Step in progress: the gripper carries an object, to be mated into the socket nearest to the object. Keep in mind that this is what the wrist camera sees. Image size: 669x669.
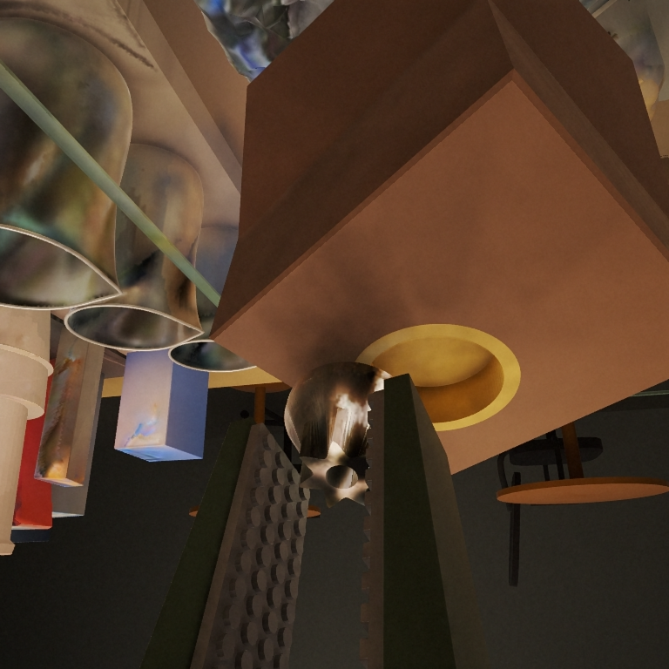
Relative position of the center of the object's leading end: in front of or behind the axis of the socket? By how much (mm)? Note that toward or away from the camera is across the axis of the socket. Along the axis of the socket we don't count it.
Behind, 1.6 mm
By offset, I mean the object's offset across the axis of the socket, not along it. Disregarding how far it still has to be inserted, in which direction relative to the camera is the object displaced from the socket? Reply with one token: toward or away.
away
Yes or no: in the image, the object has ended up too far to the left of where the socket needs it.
Yes
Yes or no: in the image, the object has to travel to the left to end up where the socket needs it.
No
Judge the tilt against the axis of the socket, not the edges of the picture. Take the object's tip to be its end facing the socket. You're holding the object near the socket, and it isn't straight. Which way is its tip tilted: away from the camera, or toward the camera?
away
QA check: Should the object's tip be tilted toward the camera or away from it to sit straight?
The tip should be tilted 15° toward the camera.
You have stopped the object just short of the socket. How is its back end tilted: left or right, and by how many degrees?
Left, 2°
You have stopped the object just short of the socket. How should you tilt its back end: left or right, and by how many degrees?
Right, 2°
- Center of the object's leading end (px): (350, 414)
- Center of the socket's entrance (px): (433, 383)
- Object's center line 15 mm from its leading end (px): (343, 465)
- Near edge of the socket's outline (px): (437, 335)
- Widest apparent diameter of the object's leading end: 128 px
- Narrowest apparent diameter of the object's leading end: 99 px
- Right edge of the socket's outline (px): (503, 383)
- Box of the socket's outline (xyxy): [365, 335, 504, 423]
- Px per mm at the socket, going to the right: 4.7
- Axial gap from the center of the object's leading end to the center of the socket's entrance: 7.3 mm
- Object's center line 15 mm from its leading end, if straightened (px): (346, 478)
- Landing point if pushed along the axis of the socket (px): (351, 387)
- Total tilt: 15°
